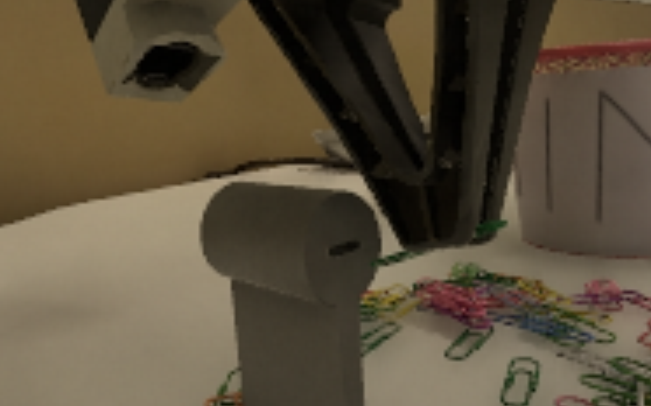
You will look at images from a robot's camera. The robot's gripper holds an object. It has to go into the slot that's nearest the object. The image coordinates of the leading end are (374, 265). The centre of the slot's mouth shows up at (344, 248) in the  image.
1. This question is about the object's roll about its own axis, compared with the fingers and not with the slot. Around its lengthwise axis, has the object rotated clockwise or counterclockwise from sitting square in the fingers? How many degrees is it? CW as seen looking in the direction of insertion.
Can't tell exactly from this view: probably between 20 degrees clockwise and 11 degrees counterclockwise. I'd look again from closer, or from another side.

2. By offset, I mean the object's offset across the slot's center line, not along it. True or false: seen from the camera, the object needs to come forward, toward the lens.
True

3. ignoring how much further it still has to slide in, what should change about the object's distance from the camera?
make it closer

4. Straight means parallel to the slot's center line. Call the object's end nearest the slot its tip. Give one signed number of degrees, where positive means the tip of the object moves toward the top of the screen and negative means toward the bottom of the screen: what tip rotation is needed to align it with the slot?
23

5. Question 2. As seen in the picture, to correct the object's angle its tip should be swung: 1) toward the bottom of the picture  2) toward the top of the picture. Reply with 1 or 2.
2

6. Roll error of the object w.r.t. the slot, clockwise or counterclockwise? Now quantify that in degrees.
Unclear from this view: probably between 25 degrees clockwise and 6 degrees counterclockwise. I'd look again from closer, or from another side.

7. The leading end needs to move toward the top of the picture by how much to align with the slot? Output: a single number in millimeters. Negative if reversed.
2.3

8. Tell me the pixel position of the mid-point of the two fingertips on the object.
(450, 246)

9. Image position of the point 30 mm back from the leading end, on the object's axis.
(500, 223)

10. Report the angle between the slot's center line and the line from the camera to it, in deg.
47 degrees

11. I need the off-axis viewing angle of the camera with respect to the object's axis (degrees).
55 degrees

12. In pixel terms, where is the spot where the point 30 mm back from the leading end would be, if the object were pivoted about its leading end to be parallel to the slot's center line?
(505, 292)

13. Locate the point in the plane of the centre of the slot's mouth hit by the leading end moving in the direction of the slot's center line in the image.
(363, 263)
